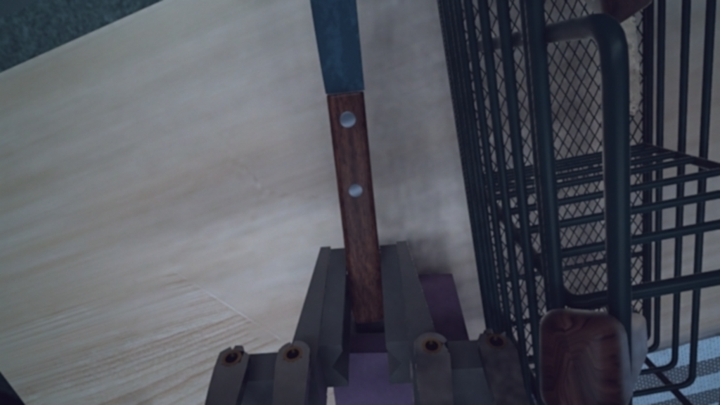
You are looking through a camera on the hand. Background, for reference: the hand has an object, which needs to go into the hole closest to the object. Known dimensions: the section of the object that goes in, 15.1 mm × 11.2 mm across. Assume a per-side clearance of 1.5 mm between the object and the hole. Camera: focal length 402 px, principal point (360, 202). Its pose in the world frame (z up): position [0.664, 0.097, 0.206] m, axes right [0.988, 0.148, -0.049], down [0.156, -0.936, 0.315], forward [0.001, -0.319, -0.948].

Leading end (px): (369, 318)
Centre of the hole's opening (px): (372, 323)
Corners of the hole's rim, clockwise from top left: (355, 315), (392, 314), (391, 332), (351, 333)
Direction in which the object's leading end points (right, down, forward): [0.10, 0.94, 0.34]
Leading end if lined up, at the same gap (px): (371, 312)
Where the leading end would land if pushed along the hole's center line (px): (370, 329)
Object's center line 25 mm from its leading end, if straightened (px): (364, 268)

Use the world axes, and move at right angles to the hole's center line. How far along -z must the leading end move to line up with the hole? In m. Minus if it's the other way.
0.0044

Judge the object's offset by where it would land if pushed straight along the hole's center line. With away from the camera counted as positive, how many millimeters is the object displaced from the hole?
-4.3 mm

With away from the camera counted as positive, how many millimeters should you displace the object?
4.3 mm

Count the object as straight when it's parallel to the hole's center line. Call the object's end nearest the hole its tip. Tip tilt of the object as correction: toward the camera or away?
As correction, the tip should be tilted 2° toward the camera.

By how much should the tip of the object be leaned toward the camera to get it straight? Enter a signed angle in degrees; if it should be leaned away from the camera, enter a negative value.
2°

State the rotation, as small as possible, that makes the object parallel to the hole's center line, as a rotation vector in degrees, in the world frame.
[-2, 0, 0]

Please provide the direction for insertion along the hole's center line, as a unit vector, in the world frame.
[0.24, -0.97, 0.00]

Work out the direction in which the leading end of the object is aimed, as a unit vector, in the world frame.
[0.24, -0.97, -0.03]

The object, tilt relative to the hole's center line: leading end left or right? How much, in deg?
1° right

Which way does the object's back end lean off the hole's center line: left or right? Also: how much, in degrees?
1° left
